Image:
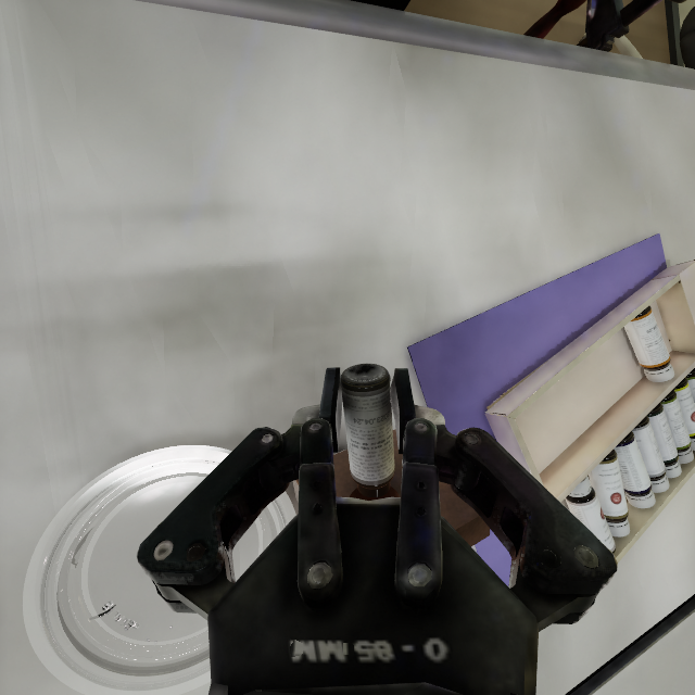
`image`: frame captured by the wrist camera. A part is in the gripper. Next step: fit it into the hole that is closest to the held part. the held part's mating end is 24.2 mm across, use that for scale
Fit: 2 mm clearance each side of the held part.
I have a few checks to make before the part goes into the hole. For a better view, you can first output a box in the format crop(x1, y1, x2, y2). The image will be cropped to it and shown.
crop(210, 290, 480, 560)
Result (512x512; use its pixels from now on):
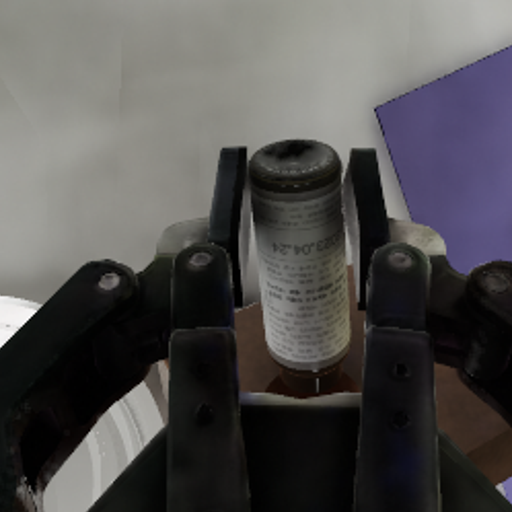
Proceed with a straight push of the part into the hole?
Not yet. Move the part 7.6 mm nearer to the camera. Then slide it straight in.
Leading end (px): (311, 370)
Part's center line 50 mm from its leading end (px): (298, 224)
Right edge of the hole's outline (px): (361, 396)
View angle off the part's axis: 47°
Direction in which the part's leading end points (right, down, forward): [0.09, 0.92, 0.38]
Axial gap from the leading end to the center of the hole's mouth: 3.8 mm
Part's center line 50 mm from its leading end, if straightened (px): (297, 224)
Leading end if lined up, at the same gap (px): (310, 389)
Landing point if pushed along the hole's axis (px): (311, 380)
